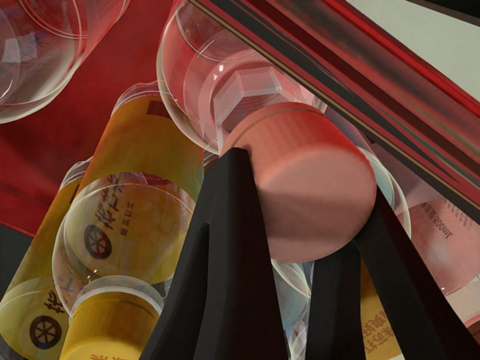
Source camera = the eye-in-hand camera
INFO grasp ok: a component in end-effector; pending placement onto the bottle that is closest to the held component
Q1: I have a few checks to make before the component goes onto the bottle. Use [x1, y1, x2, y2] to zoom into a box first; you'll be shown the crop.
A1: [170, 10, 380, 220]
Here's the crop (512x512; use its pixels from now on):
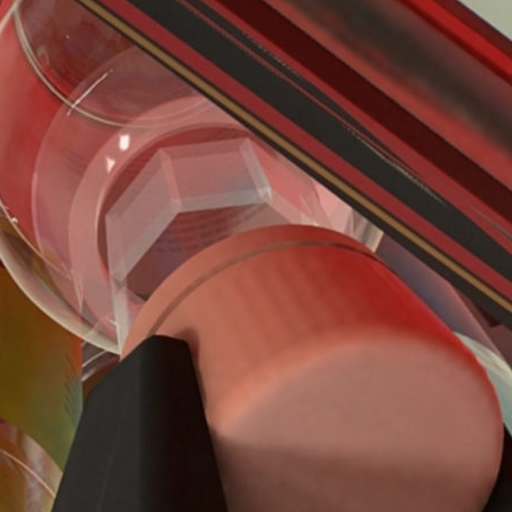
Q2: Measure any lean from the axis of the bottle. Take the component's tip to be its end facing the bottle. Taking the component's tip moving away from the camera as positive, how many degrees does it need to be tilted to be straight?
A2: 8°
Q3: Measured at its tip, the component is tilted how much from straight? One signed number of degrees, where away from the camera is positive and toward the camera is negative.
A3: -8°
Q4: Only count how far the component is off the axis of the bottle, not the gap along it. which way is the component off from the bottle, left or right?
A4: right
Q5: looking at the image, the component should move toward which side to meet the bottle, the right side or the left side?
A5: the left side
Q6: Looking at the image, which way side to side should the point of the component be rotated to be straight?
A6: Right
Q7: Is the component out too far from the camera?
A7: Yes
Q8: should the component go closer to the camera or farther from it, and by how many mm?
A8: closer to the camera, 5 mm
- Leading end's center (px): (266, 369)
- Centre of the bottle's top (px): (230, 304)
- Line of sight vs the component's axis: 36°
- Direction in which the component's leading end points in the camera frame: [-0.28, -0.51, 0.81]
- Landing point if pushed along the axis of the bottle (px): (259, 346)
